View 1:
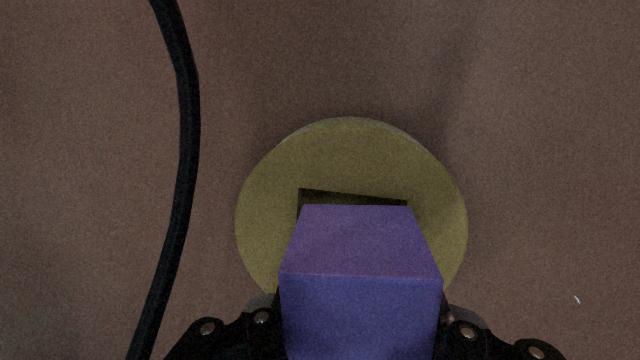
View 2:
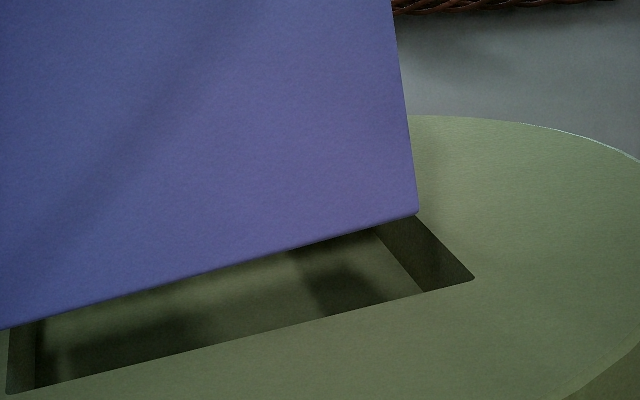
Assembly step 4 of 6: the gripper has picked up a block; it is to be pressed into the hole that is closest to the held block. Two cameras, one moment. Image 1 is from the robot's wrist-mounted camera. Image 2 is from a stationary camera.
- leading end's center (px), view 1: (355, 249)
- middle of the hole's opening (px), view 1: (346, 241)
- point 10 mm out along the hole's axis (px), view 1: (345, 250)
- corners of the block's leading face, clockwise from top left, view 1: (303, 203), (410, 205), (402, 292), (308, 287)
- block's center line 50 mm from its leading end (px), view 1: (356, 317)
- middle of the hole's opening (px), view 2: (215, 253)
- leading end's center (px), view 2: (170, 210)
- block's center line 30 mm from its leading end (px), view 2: (130, 23)
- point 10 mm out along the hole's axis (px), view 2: (203, 195)
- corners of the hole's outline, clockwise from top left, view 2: (17, 233), (357, 156), (477, 279), (4, 396)
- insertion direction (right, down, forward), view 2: [0.16, 0.93, 0.33]
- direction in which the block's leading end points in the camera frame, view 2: [0.16, 0.93, 0.33]
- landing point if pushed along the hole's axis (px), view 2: (181, 262)
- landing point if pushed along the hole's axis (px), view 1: (354, 241)

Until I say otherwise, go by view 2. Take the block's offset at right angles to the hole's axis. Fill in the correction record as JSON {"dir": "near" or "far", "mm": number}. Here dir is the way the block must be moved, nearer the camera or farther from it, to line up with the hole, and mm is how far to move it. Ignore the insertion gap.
{"dir": "far", "mm": 0.8}

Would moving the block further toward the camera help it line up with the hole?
No

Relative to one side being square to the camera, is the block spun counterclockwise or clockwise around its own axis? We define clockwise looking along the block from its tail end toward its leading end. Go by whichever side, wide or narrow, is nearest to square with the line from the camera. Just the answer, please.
counterclockwise

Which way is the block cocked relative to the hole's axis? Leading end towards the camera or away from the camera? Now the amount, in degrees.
towards, 0.3°

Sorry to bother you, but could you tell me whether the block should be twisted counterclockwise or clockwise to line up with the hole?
Clockwise

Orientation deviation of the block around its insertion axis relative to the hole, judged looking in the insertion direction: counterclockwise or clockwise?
counterclockwise

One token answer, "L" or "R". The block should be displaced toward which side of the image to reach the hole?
R

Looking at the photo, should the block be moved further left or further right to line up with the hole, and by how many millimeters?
Further right, 5.5 mm
